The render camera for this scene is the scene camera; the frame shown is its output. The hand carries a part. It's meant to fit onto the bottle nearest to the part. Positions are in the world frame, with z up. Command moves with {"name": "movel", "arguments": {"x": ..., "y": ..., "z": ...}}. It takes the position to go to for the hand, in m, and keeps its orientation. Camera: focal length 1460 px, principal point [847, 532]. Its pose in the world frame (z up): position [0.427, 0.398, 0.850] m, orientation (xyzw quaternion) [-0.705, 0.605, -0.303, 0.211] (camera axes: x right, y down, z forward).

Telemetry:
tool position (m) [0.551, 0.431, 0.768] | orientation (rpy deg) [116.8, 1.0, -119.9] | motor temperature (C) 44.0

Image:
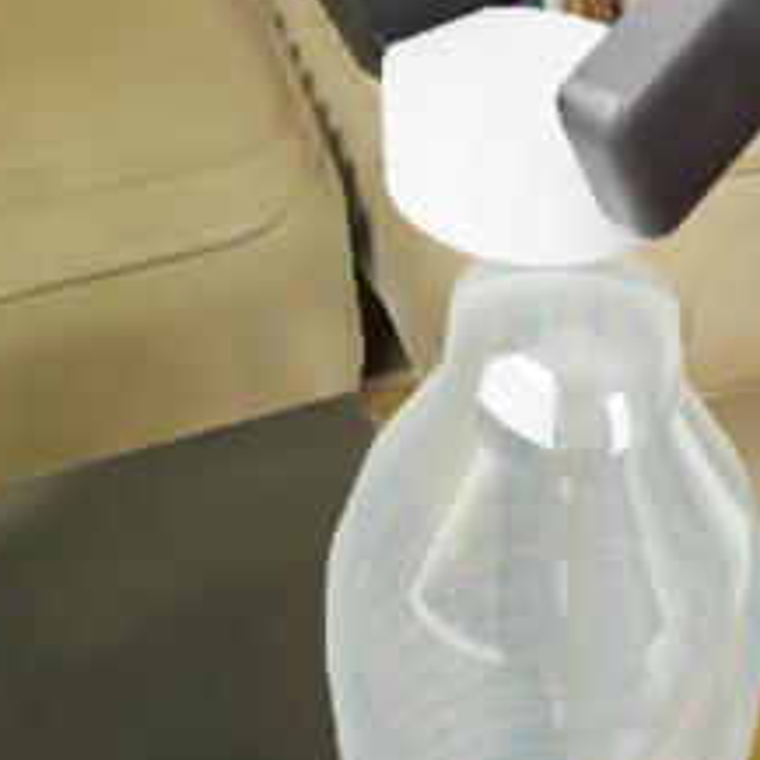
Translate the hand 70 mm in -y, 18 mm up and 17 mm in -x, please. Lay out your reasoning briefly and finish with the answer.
Now at [0.551, 0.431, 0.768]
Move by [-0.017, -0.070, 0.018]
x: 0.551 - 0.017 = 0.534
y: 0.431 - 0.070 = 0.361
z: 0.768 + 0.018 = 0.786
Final answer: {"name": "movel", "arguments": {"x": 0.534, "y": 0.361, "z": 0.786}}

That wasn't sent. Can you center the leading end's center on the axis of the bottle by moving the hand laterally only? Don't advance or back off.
{"name": "movel", "arguments": {"x": 0.547, "y": 0.426, "z": 0.768}}
